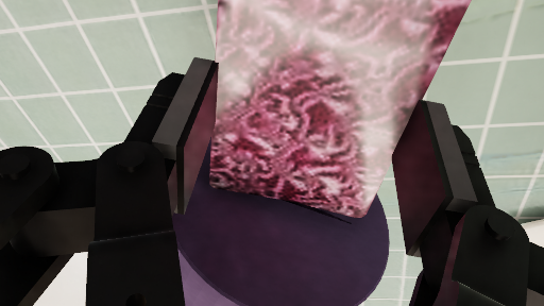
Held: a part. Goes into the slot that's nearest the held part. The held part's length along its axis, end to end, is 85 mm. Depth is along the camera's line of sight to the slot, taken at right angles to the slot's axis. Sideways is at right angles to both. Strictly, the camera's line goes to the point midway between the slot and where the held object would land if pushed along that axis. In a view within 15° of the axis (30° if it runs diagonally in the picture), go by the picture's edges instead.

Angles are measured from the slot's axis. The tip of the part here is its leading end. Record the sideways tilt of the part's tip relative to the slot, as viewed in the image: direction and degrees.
Right, 12.8°
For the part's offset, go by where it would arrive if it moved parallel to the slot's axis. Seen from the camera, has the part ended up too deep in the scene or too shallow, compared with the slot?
Too shallow
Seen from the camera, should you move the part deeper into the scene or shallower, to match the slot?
Deeper
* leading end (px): (286,202)
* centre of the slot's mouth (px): (284,197)
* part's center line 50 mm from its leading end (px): (317,87)
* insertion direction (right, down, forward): [-0.35, 0.62, 0.70]
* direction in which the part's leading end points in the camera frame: [-0.14, 0.71, 0.69]
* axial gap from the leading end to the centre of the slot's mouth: 5.8 mm
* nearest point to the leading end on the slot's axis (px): (290,189)
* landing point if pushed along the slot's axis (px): (280,210)
